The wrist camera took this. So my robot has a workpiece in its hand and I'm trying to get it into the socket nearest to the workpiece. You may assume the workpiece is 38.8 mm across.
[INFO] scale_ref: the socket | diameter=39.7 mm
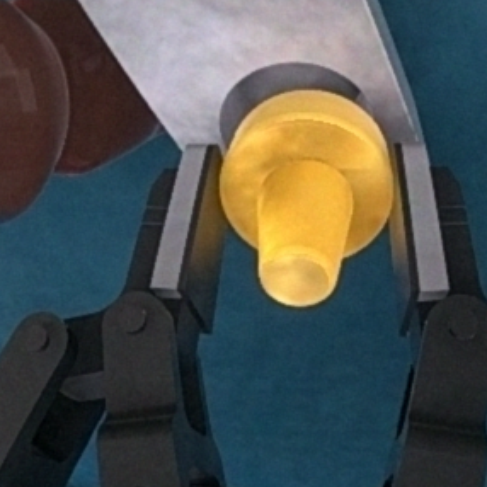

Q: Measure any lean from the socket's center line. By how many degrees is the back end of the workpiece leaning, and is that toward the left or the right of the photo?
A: 2°, toward the left.

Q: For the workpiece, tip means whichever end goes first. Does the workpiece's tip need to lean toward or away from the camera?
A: It needs to lean toward the camera.

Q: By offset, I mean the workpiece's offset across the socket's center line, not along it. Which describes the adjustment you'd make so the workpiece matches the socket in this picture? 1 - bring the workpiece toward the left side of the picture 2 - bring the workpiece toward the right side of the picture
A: 1

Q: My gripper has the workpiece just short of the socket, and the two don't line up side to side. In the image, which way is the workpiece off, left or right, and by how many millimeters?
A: Right, 3.6 mm

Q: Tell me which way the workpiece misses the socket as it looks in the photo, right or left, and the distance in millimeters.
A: Right, 3.6 millimeters

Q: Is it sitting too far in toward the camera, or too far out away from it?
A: Too far out away from it

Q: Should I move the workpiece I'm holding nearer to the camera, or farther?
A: I should move it nearer.
